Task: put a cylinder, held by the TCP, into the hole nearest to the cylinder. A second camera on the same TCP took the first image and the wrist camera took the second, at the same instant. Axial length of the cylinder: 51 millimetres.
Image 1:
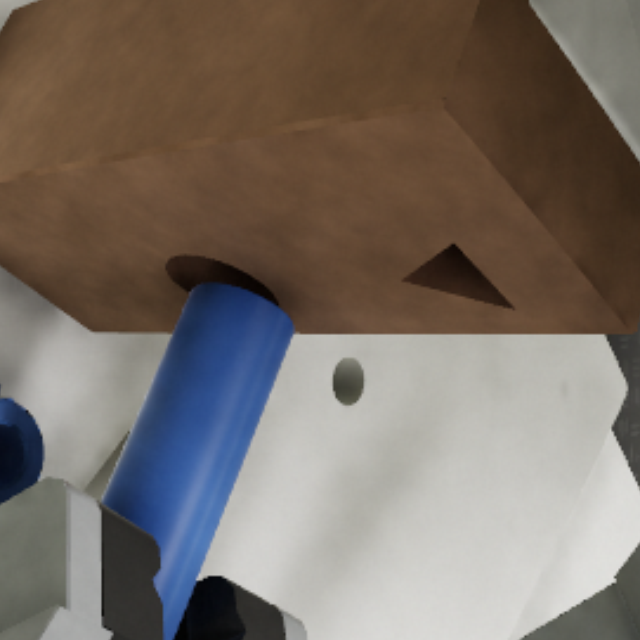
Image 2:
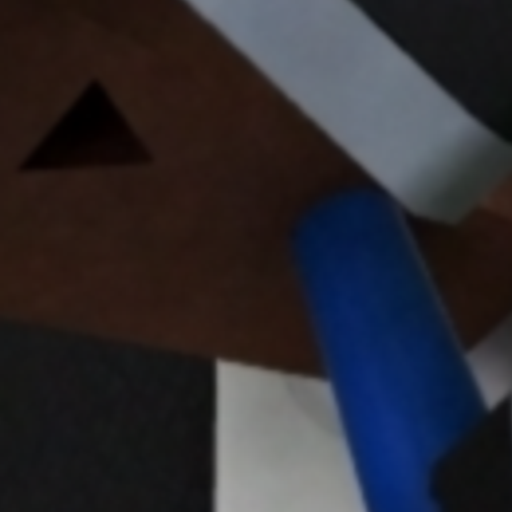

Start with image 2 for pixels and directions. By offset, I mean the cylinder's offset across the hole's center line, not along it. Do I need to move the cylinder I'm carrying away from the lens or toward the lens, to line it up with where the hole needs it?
I need to move it away from the lens.
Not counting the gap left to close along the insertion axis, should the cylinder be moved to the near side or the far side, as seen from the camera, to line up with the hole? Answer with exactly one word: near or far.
far
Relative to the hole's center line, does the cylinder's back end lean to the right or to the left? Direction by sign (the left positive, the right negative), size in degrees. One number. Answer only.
1
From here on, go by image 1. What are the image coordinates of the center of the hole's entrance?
[221, 287]
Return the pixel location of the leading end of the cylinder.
[243, 307]
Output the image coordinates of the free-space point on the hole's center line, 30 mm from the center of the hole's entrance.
[132, 495]
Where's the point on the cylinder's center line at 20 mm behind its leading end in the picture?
[187, 446]
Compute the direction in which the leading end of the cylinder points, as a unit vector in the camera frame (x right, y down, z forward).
[0.36, -0.86, 0.37]
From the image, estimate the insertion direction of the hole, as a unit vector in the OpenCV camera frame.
[0.36, -0.86, 0.36]
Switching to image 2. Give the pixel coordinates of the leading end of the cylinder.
[346, 227]
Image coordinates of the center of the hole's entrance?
[347, 233]
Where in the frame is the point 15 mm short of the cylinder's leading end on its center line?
[383, 328]
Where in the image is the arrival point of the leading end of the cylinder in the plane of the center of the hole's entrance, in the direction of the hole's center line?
[342, 216]
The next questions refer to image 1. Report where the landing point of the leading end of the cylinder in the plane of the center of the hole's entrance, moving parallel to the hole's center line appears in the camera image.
[248, 295]
